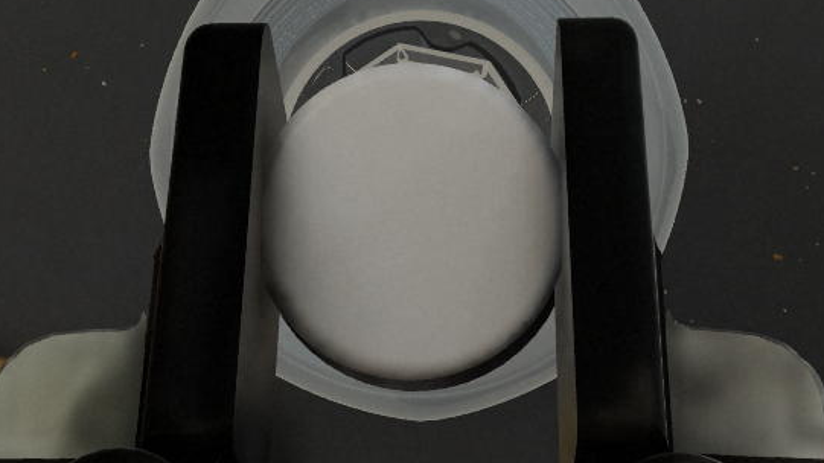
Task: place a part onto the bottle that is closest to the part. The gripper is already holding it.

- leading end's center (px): x=415, y=234
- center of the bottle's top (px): x=422, y=161
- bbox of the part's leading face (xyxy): [261, 81, 570, 391]
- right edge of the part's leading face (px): x=571, y=233
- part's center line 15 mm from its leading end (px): x=410, y=219
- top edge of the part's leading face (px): x=416, y=80

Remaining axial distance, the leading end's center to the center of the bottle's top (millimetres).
Can't tell exactly from nearly end-on: about 0 to 10 mm. A look from the side would settle it.
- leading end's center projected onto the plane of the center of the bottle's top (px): x=415, y=232

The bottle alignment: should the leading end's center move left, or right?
right

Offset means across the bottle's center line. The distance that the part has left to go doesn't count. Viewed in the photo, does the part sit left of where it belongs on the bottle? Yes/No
Yes

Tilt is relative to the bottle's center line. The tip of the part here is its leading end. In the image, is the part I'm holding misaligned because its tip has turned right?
Yes

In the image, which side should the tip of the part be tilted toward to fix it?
Left

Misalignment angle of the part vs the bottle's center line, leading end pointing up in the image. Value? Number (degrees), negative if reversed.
-8

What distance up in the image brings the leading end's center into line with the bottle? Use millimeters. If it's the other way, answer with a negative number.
6.4

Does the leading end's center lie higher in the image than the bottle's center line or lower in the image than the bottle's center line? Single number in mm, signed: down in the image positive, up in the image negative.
6.4
